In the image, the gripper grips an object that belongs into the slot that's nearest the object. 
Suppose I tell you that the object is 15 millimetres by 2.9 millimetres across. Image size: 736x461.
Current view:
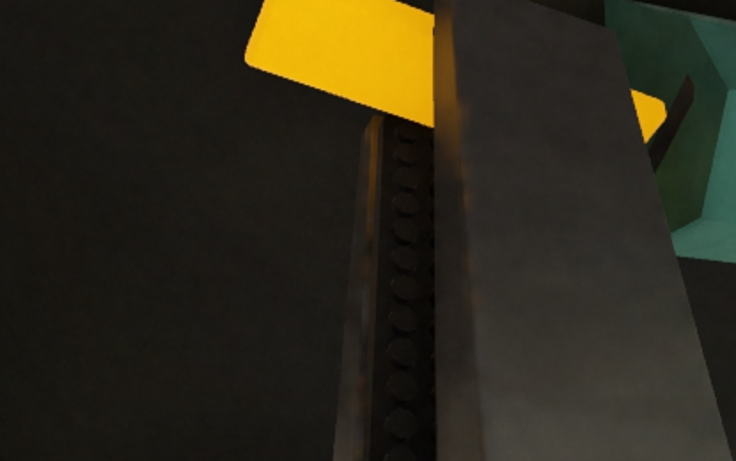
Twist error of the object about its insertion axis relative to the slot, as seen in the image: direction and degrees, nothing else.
clockwise 7°
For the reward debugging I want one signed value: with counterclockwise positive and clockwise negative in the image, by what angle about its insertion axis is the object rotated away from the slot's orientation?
-7°
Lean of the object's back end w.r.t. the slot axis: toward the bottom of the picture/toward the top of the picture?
Up
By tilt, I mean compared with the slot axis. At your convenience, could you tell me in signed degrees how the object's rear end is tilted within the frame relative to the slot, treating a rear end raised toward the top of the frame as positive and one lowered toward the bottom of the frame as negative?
+10°
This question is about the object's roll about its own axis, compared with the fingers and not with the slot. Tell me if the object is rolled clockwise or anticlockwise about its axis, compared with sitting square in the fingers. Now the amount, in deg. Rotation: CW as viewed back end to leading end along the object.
Anticlockwise, 2 degrees
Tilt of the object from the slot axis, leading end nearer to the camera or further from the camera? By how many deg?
Further, 1 degree
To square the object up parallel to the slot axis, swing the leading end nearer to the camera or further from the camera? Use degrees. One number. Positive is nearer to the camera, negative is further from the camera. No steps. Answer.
+1
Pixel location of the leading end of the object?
(638,149)
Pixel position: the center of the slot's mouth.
(665,136)
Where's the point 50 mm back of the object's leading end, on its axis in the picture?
(268,17)
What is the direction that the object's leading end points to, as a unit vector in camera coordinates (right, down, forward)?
[0.91, 0.31, 0.28]
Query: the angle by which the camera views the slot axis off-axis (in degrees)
63 degrees
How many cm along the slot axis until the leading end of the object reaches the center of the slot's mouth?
0.35 cm
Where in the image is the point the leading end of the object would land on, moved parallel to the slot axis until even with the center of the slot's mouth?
(662,152)
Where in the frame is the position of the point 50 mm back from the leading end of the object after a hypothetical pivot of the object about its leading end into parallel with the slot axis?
(250,89)
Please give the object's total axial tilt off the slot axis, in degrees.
10 degrees
